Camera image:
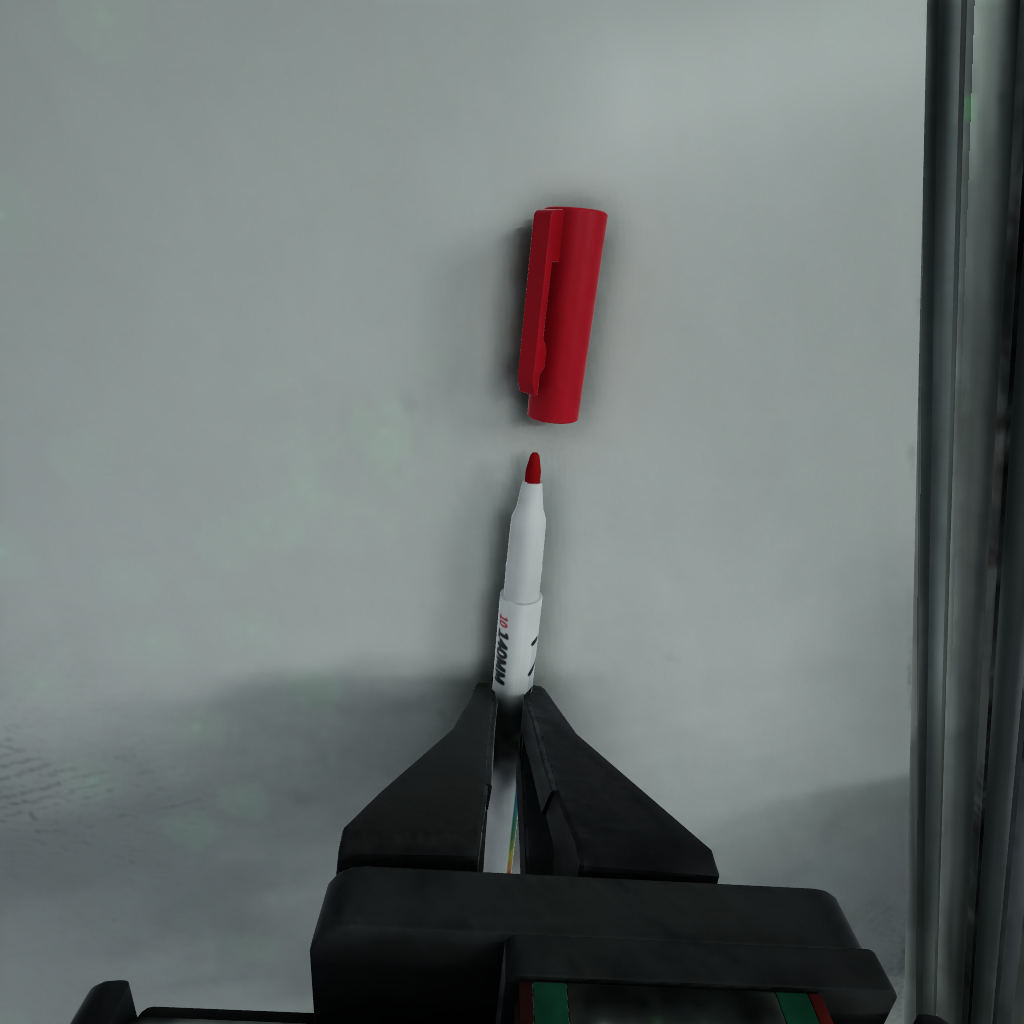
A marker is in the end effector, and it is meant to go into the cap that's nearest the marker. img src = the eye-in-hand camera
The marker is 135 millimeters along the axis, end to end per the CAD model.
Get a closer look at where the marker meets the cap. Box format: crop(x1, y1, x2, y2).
crop(450, 360, 630, 540)
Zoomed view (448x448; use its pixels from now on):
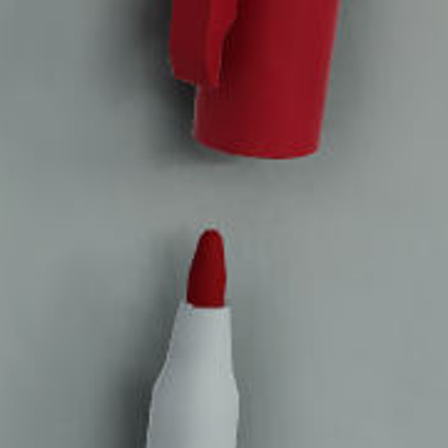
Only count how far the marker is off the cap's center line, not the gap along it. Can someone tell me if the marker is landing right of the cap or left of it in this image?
It's landing left of it.
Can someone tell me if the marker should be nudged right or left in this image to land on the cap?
It should be nudged right.
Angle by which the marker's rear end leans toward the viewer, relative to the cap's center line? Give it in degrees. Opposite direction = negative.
1
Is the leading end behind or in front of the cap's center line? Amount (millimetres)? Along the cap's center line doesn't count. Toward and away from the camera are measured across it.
1.5 mm in front
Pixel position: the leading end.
[212, 229]
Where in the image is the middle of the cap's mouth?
[255, 143]
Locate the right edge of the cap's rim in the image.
[310, 148]
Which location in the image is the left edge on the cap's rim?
[201, 137]
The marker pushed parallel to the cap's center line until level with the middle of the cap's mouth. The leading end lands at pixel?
[220, 143]
